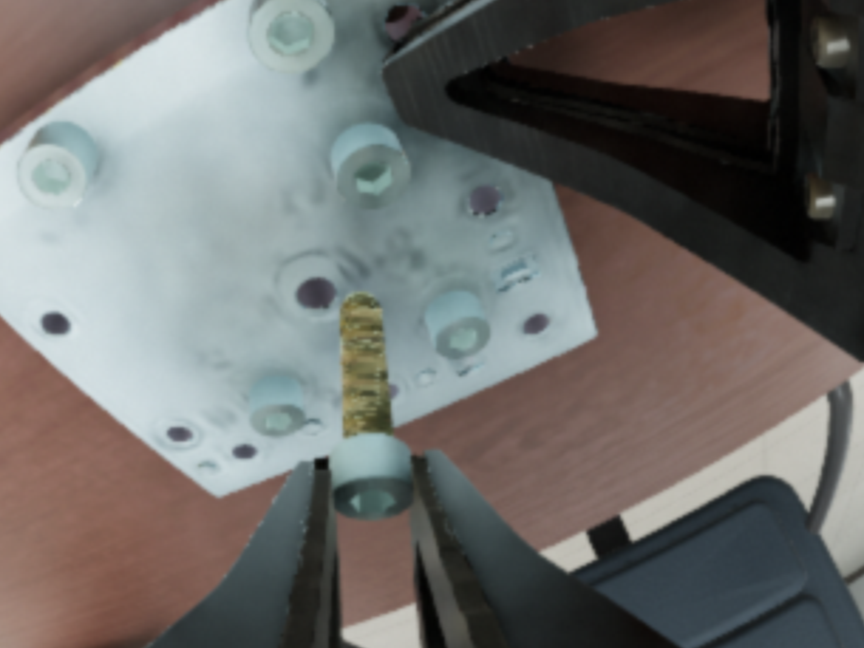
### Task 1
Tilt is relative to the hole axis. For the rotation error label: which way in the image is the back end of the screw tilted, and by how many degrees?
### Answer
Left, 6°
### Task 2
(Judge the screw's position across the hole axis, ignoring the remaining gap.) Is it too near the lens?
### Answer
Yes
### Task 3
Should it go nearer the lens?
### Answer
No
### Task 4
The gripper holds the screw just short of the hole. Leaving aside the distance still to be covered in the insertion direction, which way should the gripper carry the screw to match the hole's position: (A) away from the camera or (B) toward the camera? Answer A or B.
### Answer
A
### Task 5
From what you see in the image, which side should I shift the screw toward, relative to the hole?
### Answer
The left
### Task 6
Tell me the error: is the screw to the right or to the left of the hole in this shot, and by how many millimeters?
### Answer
To the right, 8.1 millimeters
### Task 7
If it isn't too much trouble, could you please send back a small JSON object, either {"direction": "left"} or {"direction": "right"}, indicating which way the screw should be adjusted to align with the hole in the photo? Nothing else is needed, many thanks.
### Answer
{"direction": "left"}
